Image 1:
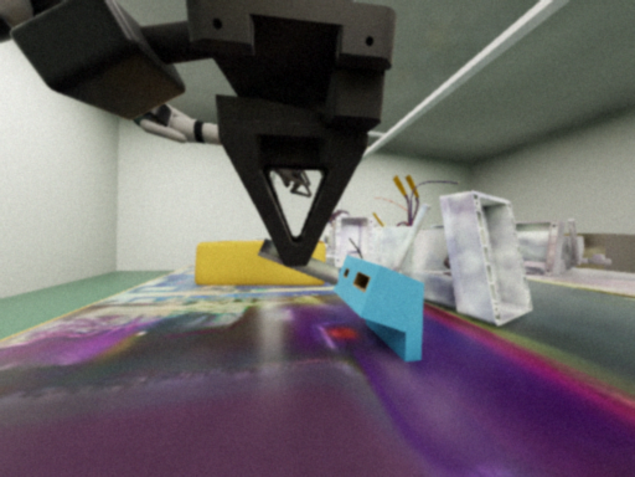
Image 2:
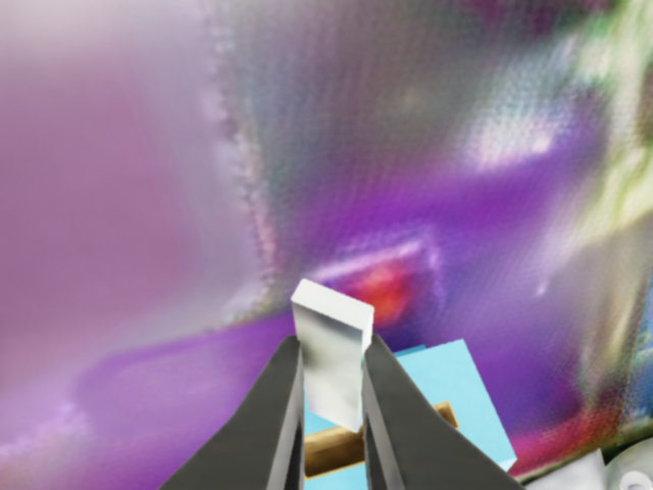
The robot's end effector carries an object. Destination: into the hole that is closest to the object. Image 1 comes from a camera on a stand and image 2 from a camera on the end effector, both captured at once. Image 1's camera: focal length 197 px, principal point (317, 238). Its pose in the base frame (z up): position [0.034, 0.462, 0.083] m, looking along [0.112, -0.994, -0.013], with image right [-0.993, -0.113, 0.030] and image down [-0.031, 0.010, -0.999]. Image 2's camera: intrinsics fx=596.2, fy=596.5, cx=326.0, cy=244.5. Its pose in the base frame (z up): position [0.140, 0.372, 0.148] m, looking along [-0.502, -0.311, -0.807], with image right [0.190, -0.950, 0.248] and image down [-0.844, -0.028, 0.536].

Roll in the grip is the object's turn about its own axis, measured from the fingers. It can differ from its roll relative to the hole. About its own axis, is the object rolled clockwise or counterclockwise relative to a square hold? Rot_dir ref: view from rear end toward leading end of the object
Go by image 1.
Clockwise
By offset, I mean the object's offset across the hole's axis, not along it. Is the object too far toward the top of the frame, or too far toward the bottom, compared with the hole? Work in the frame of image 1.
Too far toward the bottom
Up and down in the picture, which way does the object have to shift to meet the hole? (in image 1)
Up
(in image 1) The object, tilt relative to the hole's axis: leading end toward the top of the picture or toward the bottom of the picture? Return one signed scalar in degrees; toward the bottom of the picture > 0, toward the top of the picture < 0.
1
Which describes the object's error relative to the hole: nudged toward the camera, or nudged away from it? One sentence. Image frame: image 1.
It's nudged away from the camera.
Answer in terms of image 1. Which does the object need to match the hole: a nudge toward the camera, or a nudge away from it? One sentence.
It needs a nudge toward the camera.
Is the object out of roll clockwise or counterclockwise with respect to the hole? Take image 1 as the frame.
Clockwise
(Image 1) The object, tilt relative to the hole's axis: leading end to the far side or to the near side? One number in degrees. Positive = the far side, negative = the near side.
-1
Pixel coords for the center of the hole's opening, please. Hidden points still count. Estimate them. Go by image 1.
(361, 281)
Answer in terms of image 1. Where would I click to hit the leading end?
(336, 276)
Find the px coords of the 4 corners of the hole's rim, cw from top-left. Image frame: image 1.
(358, 272), (369, 277), (364, 291), (353, 284)
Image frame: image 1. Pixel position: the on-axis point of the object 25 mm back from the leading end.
(304, 263)
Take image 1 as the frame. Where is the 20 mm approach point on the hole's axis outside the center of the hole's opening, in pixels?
(336, 271)
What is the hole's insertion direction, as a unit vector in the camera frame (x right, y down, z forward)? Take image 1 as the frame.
[0.90, 0.37, 0.21]
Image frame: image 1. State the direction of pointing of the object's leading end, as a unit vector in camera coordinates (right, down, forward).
[0.90, 0.39, 0.20]
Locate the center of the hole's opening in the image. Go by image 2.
(335, 448)
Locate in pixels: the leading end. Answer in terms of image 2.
(336, 413)
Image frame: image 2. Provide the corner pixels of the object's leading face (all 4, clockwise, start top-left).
(315, 393), (365, 415), (357, 433), (307, 410)
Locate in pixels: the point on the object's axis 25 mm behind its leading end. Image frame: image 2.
(335, 373)
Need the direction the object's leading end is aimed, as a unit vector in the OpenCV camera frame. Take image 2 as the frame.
[0.02, 0.56, 0.83]
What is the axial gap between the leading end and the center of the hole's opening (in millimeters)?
17.7
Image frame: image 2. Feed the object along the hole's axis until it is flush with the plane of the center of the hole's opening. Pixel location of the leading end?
(337, 435)
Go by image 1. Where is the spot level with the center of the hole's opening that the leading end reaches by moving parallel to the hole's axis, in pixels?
(358, 284)
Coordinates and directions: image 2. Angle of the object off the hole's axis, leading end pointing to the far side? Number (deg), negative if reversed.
1
